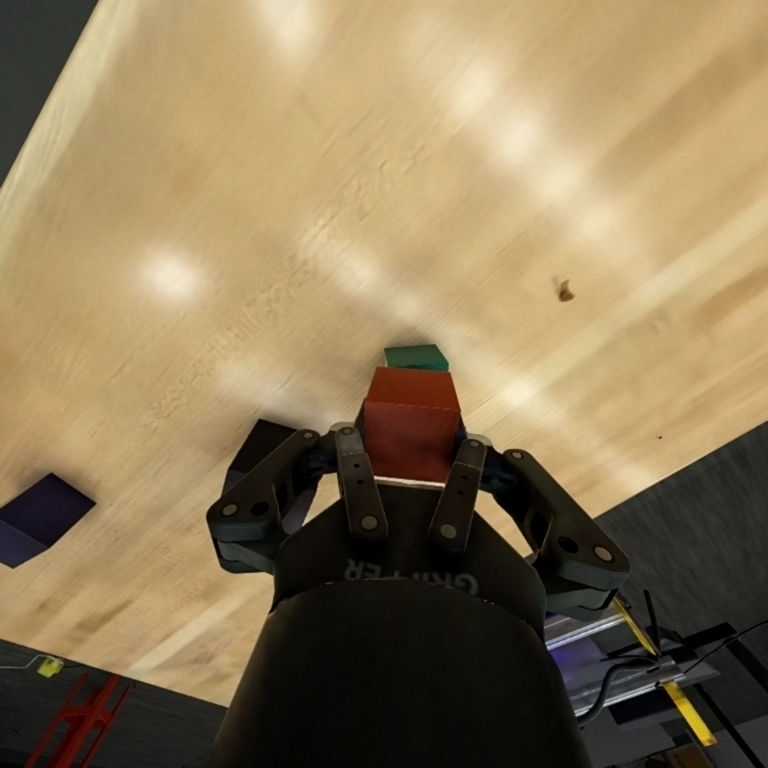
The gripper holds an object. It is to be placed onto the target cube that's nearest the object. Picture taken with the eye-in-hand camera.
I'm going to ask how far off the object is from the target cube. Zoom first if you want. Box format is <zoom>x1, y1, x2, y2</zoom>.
<zoom>340, 330, 490, 480</zoom>
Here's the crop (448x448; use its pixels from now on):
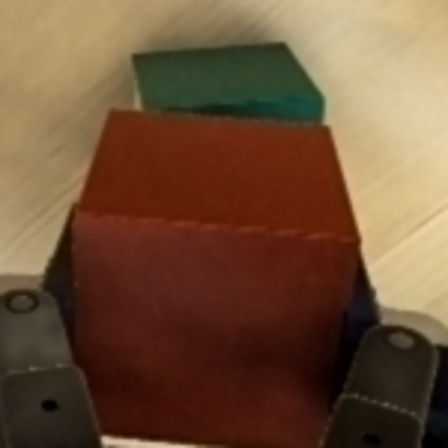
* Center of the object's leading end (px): [209, 213]
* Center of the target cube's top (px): [234, 186]
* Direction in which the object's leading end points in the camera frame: [0.10, -0.42, 0.90]
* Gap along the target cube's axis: 13 mm
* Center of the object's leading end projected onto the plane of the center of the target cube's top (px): [202, 188]
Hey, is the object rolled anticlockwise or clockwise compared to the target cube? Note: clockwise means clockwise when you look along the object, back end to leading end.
Clockwise
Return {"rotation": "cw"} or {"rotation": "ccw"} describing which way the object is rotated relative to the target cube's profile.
{"rotation": "cw"}
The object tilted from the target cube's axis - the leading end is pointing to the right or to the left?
Right
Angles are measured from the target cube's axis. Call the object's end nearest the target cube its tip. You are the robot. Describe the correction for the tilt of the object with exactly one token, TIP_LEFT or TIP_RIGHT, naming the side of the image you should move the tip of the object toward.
TIP_LEFT
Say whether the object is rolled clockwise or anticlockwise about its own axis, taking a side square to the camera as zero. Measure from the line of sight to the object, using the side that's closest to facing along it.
Clockwise
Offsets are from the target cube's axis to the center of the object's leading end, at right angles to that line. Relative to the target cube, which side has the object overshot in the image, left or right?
Left
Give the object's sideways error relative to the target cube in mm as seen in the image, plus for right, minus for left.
-8 mm
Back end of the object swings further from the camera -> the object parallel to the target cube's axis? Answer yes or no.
Yes
